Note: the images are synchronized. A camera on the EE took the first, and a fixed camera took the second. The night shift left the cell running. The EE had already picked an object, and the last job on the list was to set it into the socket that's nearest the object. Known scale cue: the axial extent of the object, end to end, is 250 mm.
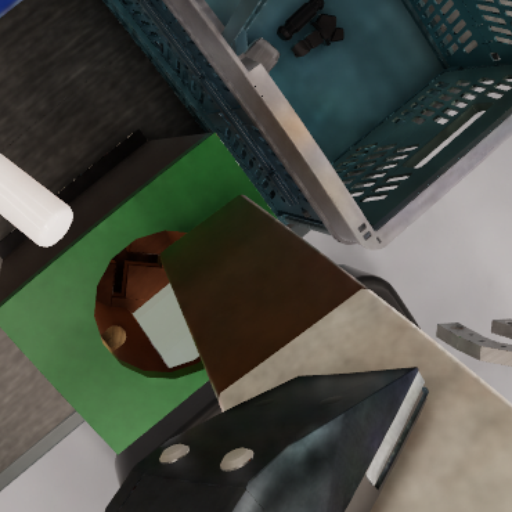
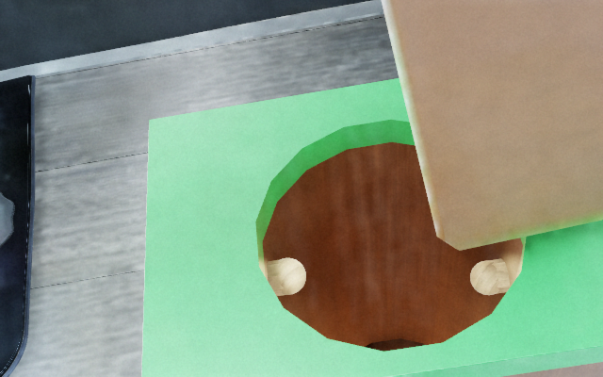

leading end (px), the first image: (227, 260)
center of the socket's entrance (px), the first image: (170, 306)
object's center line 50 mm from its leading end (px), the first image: (254, 295)
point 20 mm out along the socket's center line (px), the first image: (180, 317)
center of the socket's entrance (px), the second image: (387, 223)
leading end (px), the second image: (511, 163)
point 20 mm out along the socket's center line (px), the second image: (384, 176)
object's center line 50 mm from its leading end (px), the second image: (505, 9)
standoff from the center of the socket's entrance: 12.0 mm
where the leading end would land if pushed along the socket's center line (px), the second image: (506, 192)
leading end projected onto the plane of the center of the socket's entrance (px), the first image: (219, 256)
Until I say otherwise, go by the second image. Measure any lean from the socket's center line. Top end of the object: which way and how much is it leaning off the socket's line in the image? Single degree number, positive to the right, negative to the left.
-7°
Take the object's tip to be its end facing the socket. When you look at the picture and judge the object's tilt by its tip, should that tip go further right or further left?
The tip should go further left.
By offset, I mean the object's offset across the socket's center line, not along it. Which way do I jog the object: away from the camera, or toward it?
toward
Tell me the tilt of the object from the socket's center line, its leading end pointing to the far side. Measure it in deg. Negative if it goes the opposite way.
4
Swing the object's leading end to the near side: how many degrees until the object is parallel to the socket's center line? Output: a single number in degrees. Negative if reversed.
4
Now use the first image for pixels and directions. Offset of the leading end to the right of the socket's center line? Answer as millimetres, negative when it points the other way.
22.2
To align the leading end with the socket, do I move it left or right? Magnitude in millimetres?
left, 22.2 mm
